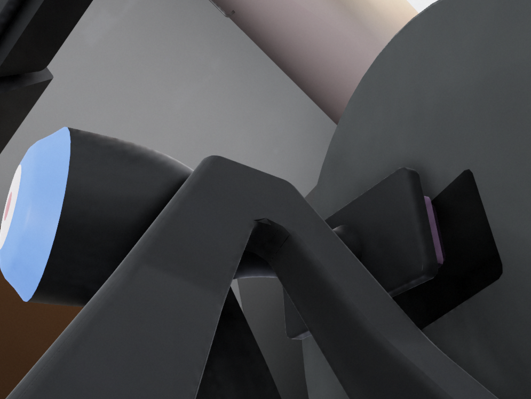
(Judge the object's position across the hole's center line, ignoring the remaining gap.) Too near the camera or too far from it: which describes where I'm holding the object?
Too far from it.

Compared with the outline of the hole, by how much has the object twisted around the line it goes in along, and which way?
Clockwise, 5°.

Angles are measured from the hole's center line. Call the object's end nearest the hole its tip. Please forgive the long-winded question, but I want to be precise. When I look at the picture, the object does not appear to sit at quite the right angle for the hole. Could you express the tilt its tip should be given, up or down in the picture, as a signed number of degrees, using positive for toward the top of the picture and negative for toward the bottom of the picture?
+3°

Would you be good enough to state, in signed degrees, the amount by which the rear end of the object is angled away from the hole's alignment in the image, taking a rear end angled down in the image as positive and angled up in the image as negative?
-3°

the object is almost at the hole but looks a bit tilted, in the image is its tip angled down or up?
its tip is angled down.

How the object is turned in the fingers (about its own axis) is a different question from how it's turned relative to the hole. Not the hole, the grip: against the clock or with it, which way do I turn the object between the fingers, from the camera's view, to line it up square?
against

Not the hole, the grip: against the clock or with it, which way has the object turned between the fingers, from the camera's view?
with

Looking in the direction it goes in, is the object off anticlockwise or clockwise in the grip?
clockwise

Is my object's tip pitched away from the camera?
Yes.

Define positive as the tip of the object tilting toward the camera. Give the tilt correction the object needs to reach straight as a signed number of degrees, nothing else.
9

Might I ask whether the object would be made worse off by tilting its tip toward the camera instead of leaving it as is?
No
